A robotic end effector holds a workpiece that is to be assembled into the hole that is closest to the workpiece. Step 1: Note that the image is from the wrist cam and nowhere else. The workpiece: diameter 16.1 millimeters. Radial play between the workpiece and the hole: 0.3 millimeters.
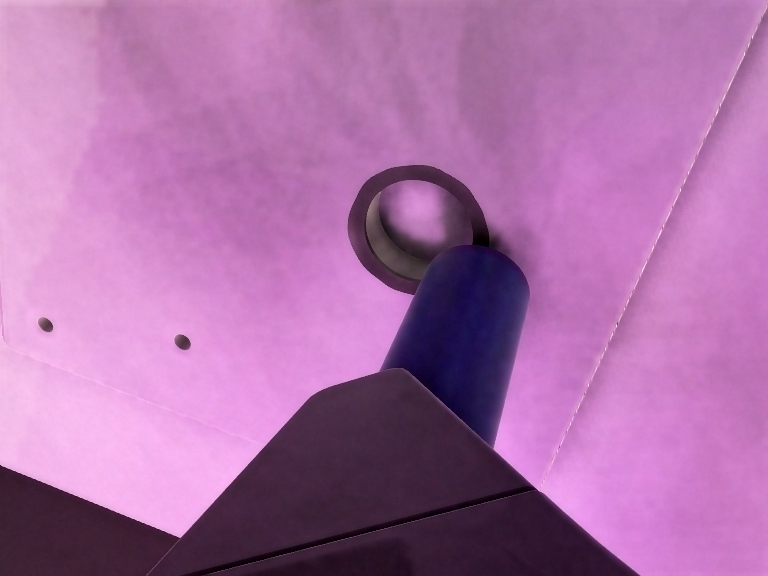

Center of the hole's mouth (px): x=417, y=232
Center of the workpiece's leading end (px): x=476, y=289
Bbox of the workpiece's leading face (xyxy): [424, 243, 530, 332]
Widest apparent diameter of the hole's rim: 111 px
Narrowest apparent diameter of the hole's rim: 99 px
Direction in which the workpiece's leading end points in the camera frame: [0.29, -0.55, 0.78]
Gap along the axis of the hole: 4 mm
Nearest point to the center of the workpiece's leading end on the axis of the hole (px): x=410, y=244
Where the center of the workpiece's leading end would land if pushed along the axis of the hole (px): x=480, y=276
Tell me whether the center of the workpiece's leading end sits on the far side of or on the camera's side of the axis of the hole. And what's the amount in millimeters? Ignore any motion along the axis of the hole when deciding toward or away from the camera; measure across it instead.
Far side, 2 mm
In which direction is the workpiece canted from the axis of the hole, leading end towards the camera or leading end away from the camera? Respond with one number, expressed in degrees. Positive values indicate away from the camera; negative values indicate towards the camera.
-6.0
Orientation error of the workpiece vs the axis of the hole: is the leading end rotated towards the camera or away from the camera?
Towards
